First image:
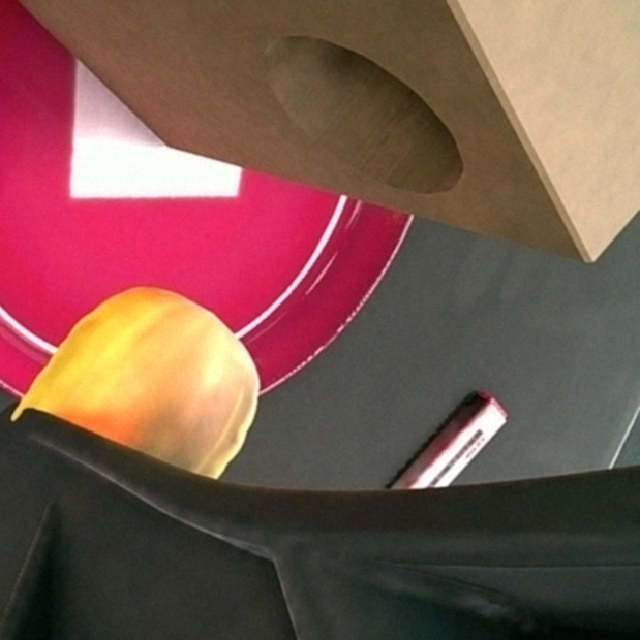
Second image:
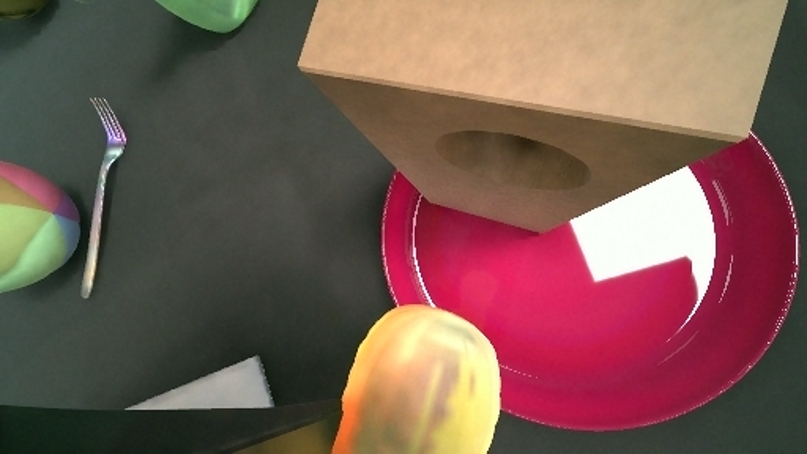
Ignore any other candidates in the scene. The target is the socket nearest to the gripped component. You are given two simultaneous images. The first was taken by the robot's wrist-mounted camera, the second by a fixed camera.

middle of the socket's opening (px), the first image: (356, 121)
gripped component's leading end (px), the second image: (445, 311)
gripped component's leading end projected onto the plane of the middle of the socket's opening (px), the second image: (493, 155)
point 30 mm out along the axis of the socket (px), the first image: (240, 272)
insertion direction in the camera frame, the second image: [0.30, -0.95, 0.02]
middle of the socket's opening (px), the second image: (506, 164)

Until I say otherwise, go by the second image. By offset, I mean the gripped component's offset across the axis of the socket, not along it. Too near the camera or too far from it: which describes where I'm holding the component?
Too near the camera.

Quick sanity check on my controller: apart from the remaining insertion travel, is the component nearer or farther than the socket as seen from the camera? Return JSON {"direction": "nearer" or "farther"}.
{"direction": "nearer"}
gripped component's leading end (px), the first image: (212, 312)
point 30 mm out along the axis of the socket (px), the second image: (470, 280)
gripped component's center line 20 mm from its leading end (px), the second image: (419, 394)
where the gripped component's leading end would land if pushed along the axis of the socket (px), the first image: (367, 109)

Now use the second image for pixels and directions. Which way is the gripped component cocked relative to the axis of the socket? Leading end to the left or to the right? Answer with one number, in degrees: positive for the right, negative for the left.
0

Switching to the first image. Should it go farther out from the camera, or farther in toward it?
Farther out from the camera, 5.7 mm.

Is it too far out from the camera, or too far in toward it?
Too far in toward the camera, 5.7 mm.
